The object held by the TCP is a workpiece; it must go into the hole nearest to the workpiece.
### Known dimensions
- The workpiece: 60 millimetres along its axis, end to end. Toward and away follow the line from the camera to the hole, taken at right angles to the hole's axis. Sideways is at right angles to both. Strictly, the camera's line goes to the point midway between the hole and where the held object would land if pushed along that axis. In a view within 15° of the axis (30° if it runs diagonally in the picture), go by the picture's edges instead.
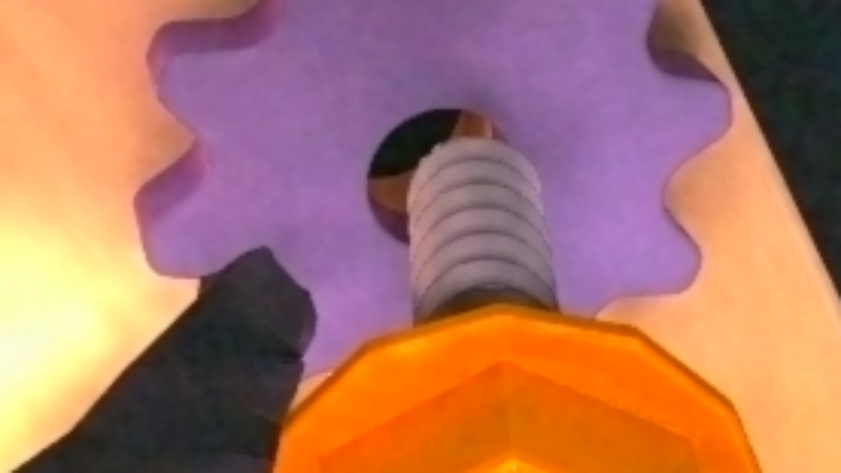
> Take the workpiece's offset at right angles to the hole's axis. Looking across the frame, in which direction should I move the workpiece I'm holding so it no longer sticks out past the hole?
To the left.
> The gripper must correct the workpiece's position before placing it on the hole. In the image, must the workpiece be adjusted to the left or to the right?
To the left
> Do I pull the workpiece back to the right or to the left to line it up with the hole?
left
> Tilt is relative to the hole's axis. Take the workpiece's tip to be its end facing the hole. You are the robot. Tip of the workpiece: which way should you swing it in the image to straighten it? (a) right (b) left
b
